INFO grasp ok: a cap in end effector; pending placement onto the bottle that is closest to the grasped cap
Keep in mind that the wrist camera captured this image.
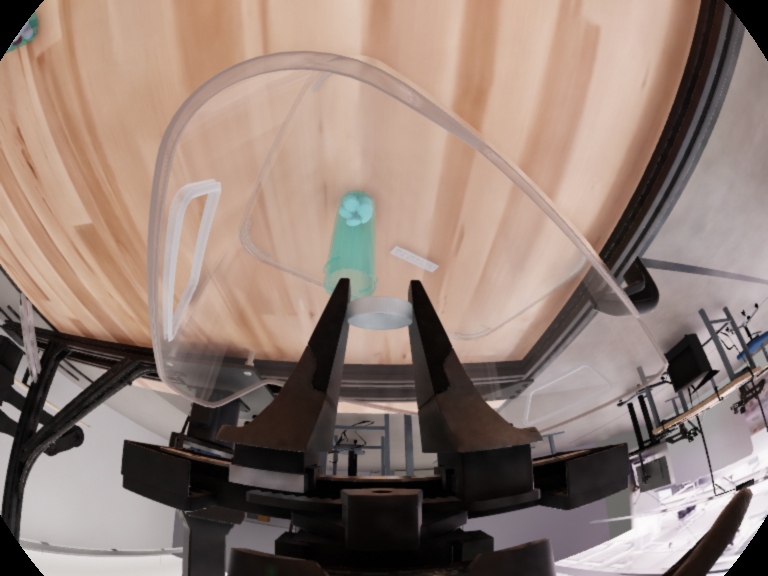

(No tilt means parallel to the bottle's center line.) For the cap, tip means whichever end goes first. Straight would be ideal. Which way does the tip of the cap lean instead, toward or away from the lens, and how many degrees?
Toward the lens, 19°

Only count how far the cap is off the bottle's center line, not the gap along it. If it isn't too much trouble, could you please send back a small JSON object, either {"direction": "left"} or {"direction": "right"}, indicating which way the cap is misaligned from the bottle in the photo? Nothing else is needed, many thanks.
{"direction": "right"}

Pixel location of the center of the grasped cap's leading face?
(379, 306)

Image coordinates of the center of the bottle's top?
(349, 286)

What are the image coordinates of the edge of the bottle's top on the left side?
(323, 285)

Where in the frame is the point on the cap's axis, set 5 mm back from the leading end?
(379, 318)

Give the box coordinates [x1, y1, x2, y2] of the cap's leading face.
[347, 295, 412, 315]

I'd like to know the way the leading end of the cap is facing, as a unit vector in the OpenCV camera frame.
[0.01, -0.93, 0.37]

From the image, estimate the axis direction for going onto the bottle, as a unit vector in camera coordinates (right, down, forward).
[-0.01, -0.76, 0.65]

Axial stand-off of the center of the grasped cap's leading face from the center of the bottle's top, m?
0.011 m

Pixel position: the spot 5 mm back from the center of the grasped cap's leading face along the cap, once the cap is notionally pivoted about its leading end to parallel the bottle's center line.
(379, 316)

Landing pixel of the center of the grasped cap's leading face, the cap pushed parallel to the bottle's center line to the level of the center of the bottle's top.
(379, 285)

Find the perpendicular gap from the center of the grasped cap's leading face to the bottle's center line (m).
0.013

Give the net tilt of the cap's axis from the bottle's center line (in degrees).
19
